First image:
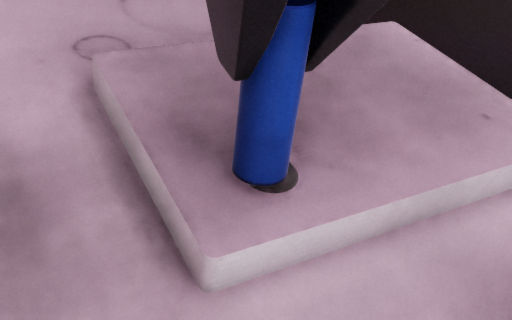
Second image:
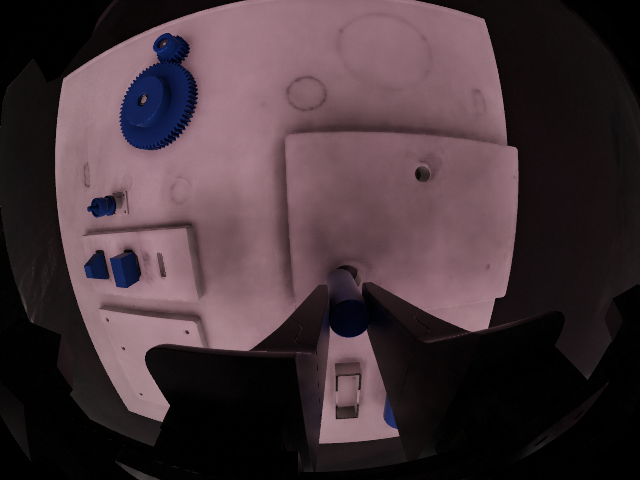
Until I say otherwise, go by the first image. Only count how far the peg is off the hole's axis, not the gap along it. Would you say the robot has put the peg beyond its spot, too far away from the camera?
No
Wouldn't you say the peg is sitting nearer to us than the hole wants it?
Yes
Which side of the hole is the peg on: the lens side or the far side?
the lens side
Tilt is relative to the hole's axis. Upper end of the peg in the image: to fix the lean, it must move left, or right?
right
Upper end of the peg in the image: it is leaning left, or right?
left
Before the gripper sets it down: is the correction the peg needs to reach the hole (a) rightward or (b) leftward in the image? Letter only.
a
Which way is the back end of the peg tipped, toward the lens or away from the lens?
Away from the lens
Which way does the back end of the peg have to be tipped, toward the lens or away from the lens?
Toward the lens
